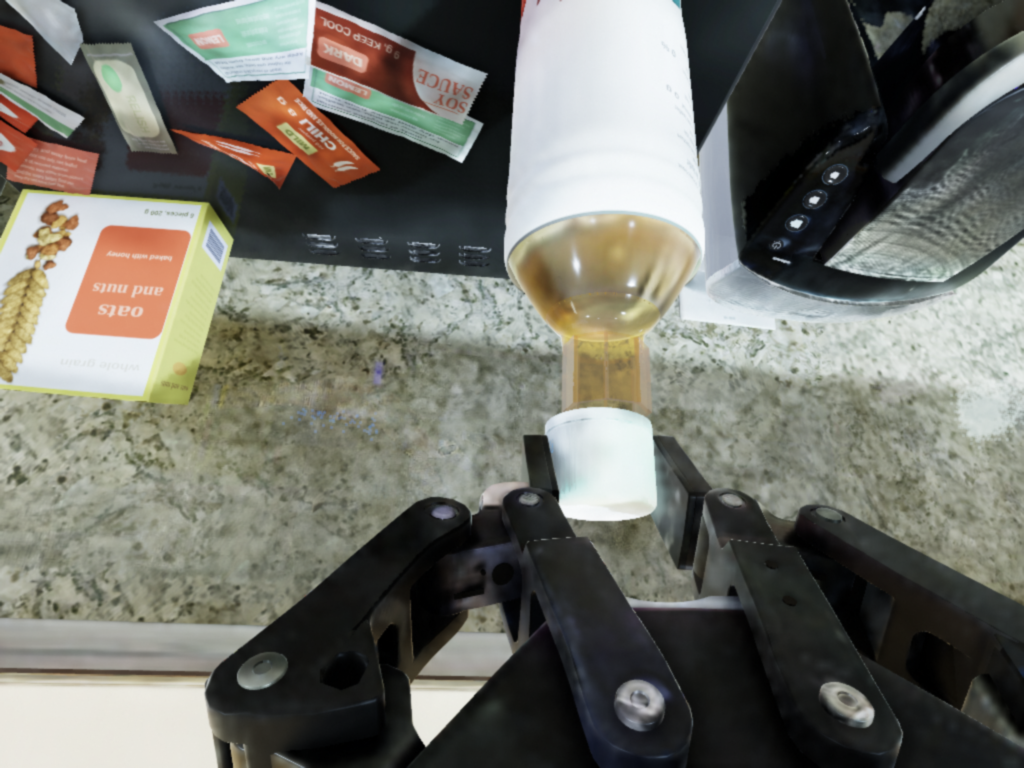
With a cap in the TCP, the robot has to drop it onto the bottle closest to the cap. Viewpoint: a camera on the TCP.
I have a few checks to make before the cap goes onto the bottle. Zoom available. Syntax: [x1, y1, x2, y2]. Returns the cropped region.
[500, 340, 720, 560]
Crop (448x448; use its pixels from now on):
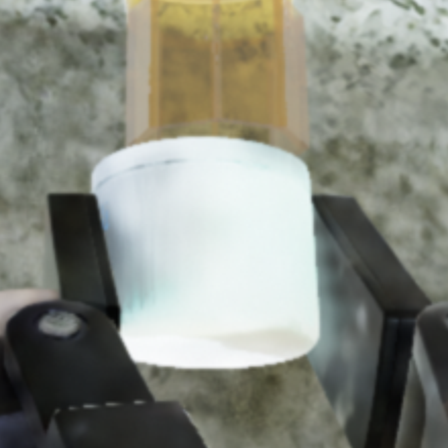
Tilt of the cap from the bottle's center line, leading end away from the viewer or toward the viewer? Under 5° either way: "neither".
away
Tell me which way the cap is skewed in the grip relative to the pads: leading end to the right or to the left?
right
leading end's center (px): (198, 178)
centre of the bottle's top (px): (216, 148)
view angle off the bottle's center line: 72°
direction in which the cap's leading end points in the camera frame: [0.06, -0.89, 0.45]
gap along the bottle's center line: 5 mm
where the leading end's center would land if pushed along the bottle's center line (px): (198, 148)
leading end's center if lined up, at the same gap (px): (216, 178)
